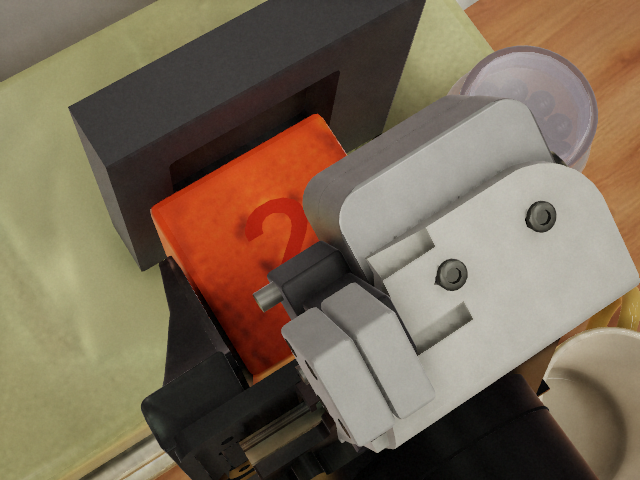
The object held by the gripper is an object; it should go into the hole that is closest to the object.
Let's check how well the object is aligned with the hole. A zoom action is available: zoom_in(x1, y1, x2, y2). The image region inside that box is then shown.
zoom_in(10, 0, 400, 390)
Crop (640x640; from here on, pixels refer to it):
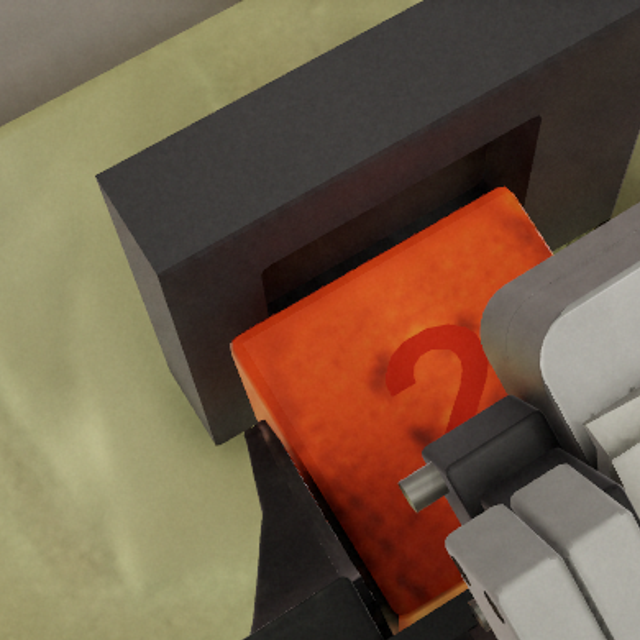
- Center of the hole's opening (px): (402, 251)
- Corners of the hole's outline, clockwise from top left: (260, 270), (543, 111), (518, 235), (279, 373)
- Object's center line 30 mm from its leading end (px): (447, 425)
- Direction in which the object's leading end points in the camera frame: [-0.53, -0.83, 0.17]
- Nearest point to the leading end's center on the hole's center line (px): (422, 281)
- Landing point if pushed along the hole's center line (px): (350, 272)
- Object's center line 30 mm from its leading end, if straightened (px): (449, 423)
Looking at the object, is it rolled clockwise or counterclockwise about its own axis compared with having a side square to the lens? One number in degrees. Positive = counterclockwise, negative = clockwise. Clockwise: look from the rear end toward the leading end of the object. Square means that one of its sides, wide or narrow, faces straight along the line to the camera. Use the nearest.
-8
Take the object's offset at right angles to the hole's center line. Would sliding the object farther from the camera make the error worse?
No
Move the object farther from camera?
Yes
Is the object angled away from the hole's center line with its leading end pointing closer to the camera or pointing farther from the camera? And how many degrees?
Closer, 2 deg
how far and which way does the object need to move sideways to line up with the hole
11.5 mm right
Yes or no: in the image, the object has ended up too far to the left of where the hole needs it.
Yes
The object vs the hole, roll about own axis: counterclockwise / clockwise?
Counterclockwise
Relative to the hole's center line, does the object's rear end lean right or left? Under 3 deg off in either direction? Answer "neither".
neither
